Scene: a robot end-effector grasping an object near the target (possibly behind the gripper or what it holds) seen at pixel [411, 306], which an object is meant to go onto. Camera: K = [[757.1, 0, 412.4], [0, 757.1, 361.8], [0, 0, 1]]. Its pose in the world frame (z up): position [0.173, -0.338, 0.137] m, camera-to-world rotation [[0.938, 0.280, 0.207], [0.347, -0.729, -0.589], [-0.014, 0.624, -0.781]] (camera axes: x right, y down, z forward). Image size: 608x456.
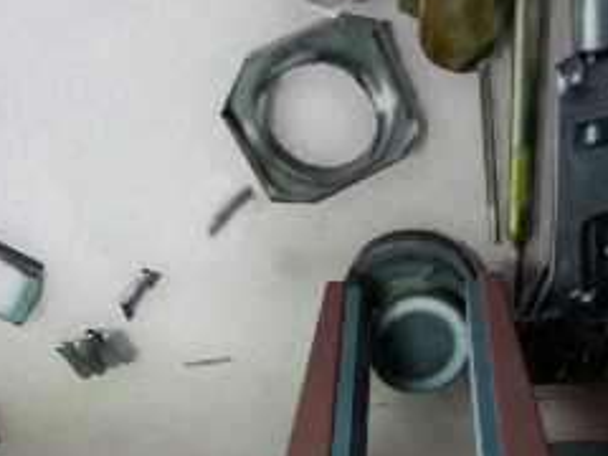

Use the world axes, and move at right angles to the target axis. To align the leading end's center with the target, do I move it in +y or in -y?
+y

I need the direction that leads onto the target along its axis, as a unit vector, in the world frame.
[0.00, 0.00, -1.00]

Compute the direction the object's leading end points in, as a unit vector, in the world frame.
[0.14, -0.35, -0.93]

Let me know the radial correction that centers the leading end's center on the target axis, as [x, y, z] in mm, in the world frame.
[-3.3, 3.9, 0.0]

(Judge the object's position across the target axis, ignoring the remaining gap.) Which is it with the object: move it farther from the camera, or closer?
Move it closer to the camera, 5 mm.

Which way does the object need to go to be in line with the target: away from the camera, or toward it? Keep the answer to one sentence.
It needs to go toward the camera.

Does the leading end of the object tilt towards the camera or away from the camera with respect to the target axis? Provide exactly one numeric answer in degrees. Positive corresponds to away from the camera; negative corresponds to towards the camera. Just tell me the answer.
22

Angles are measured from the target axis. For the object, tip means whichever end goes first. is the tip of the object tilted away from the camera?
yes

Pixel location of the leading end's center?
(419, 341)

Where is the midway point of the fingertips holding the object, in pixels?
(416, 322)

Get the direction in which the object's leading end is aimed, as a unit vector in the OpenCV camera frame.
[0.02, -0.29, 0.96]

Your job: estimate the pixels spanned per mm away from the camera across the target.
3.6

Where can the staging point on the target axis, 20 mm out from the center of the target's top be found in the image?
(410, 361)

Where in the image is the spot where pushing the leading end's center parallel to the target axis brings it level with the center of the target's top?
(419, 323)

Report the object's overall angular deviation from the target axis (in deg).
22
